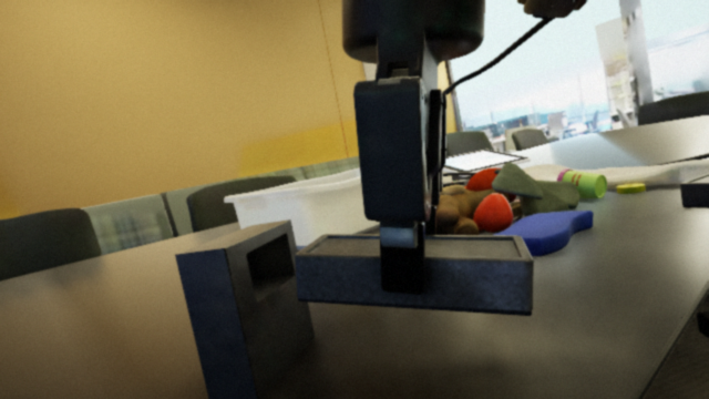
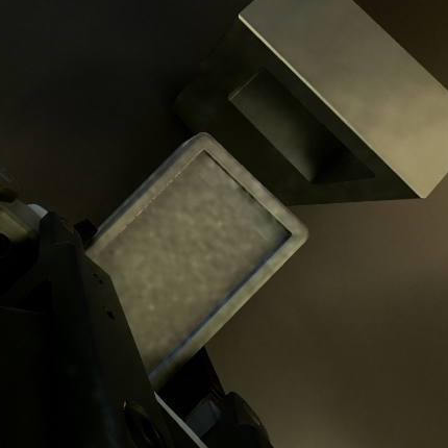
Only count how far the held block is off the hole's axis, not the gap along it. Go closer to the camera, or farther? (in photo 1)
Closer.
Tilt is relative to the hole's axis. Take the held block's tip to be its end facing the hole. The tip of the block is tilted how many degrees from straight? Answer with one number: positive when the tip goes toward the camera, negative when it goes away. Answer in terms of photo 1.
+4°
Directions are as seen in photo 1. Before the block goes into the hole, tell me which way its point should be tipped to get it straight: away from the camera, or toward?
Away
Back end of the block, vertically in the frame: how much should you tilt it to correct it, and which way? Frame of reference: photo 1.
7°, up
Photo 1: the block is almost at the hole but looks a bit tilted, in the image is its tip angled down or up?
its tip is angled up.
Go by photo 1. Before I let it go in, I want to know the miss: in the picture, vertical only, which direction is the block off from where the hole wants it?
Down
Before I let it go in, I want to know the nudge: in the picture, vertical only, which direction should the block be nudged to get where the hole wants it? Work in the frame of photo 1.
Up
